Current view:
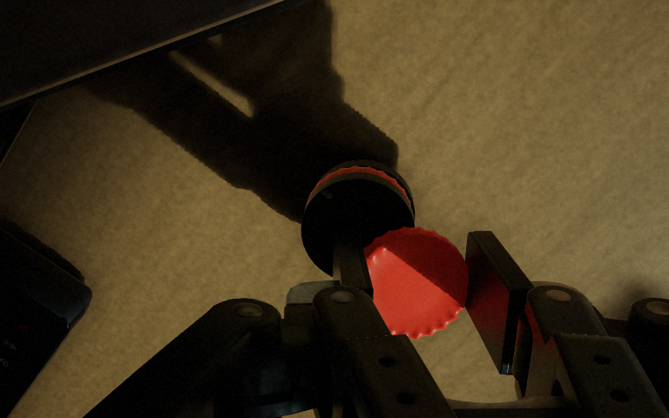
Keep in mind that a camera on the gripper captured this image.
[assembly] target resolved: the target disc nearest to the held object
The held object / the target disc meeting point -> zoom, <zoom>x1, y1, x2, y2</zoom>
<zoom>260, 60, 610, 410</zoom>
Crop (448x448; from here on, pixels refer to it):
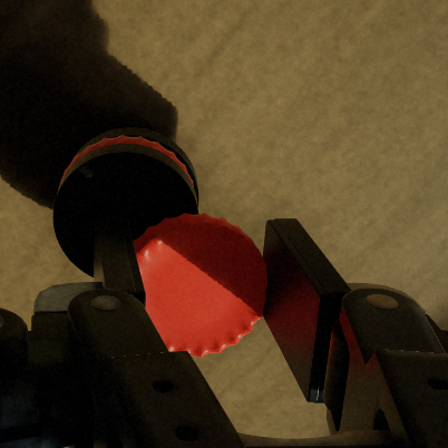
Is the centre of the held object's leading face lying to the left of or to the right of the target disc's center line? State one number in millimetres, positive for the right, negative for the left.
14.5
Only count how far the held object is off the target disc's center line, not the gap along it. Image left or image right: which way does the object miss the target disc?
Image right
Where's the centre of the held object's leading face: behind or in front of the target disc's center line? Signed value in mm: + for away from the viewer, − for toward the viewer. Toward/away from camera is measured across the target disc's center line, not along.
11.6
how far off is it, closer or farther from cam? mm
farther, 11.6 mm
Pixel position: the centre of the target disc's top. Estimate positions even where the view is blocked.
(125,221)
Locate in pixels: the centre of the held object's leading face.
(190,279)
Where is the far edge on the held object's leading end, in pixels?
(188,344)
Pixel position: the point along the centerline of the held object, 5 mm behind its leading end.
(194,290)
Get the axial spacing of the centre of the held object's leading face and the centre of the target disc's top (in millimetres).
4.2 mm
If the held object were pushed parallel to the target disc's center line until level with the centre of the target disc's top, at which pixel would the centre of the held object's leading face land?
(189,270)
